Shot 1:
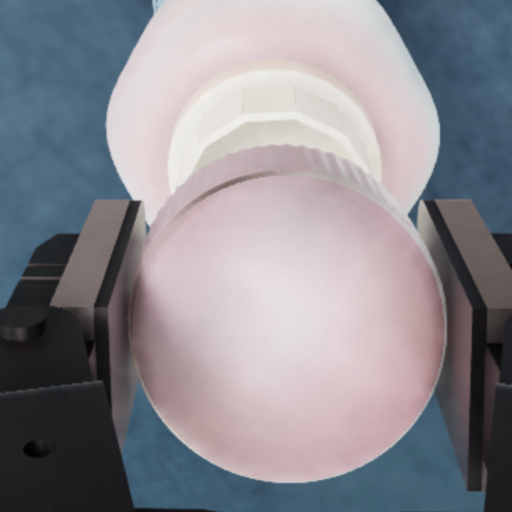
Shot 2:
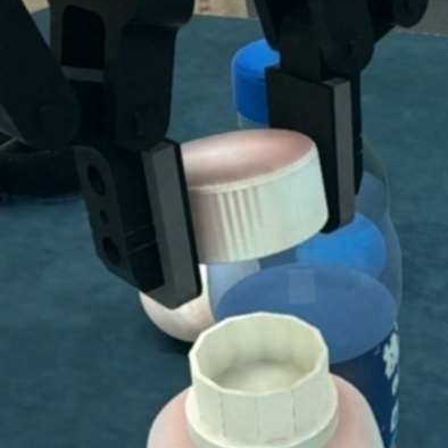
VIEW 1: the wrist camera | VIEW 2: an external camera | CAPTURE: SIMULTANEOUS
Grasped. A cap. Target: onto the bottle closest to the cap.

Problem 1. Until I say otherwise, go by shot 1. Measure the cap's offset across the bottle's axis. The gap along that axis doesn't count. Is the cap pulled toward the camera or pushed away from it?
pulled
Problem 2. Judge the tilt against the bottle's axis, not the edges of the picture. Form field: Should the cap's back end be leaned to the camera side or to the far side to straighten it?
The back end should be leaned 11° to the far side.
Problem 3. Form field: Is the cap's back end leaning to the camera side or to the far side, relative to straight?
The back end leans 11° to the camera side.
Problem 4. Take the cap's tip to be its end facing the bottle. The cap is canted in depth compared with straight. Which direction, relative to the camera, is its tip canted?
Away from the camera
